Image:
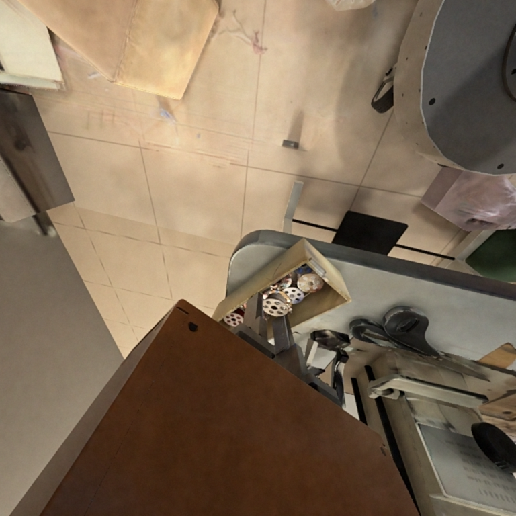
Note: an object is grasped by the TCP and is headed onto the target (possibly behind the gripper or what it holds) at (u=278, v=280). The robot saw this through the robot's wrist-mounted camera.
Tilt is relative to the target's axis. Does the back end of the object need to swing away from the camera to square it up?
No
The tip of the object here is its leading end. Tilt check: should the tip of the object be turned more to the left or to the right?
left
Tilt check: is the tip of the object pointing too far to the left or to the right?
right
